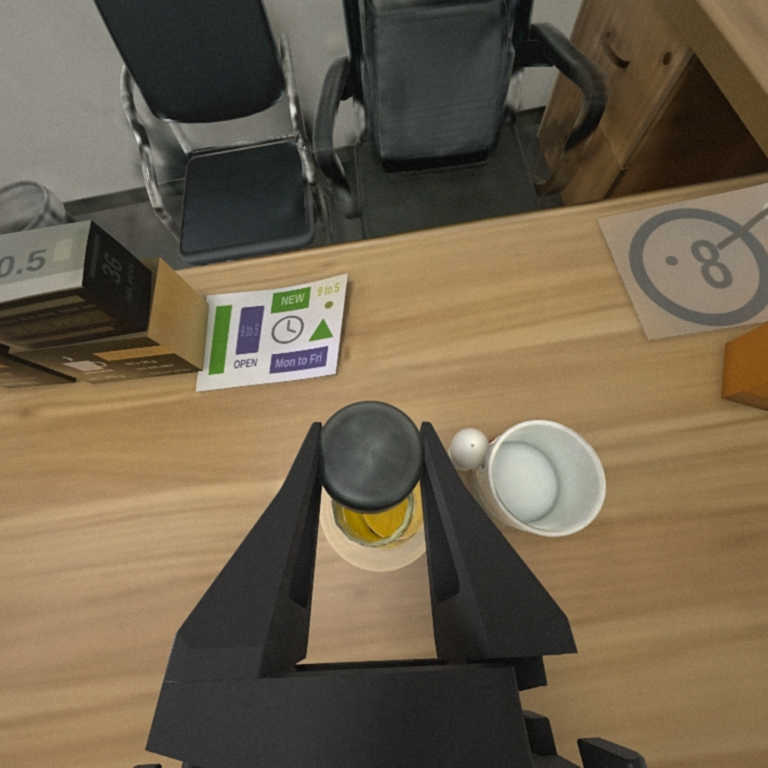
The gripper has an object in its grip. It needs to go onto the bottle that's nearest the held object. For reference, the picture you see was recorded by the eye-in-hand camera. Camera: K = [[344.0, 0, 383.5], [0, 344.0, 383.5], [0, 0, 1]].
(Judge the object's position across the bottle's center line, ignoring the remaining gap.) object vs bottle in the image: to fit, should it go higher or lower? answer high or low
low

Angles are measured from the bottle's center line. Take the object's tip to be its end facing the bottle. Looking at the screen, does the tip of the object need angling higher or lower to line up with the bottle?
Higher

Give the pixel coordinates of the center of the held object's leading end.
[369, 460]

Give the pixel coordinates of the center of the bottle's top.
[370, 502]

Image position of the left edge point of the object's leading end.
[318, 459]

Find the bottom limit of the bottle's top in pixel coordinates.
[370, 546]

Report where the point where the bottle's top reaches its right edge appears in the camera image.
[411, 502]

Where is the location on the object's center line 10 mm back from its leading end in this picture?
[369, 454]

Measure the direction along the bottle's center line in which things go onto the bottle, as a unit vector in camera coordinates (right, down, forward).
[0.08, 0.32, 0.94]

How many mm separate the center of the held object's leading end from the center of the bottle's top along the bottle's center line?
Unclear from nearly end-on: probably 15 to 33 mm. A side view would settle it.

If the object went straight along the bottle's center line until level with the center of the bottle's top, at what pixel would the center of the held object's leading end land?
[374, 464]
